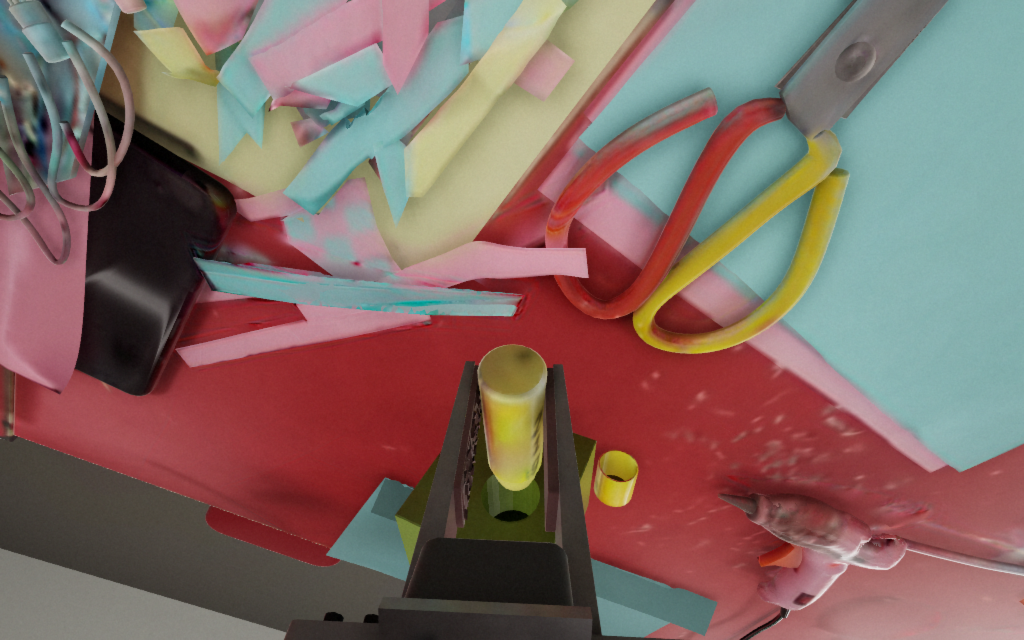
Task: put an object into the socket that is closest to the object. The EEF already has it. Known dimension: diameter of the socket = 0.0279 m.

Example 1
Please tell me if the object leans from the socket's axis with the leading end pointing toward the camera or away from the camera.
Away
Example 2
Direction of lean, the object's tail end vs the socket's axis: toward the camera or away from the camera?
Toward
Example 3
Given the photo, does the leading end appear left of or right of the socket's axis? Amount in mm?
Right, 2.6 mm
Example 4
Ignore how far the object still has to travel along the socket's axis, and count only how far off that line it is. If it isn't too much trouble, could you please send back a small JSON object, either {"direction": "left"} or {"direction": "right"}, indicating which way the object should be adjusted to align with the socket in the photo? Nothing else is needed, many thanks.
{"direction": "left"}
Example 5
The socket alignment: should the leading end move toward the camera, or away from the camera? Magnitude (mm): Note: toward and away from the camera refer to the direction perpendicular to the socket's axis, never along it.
Toward, 4.5 mm
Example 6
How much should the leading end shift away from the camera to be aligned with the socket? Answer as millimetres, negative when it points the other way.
-4.5
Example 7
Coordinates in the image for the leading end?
x=515, y=473
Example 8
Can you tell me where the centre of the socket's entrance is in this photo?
x=510, y=494
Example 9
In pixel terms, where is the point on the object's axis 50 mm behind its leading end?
x=513, y=417
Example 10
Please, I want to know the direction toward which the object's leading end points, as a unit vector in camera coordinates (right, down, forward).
[0.02, 0.67, 0.74]
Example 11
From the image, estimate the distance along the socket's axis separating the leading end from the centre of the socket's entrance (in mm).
10.1 mm
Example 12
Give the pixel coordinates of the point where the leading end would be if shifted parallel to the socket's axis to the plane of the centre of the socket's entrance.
x=515, y=485
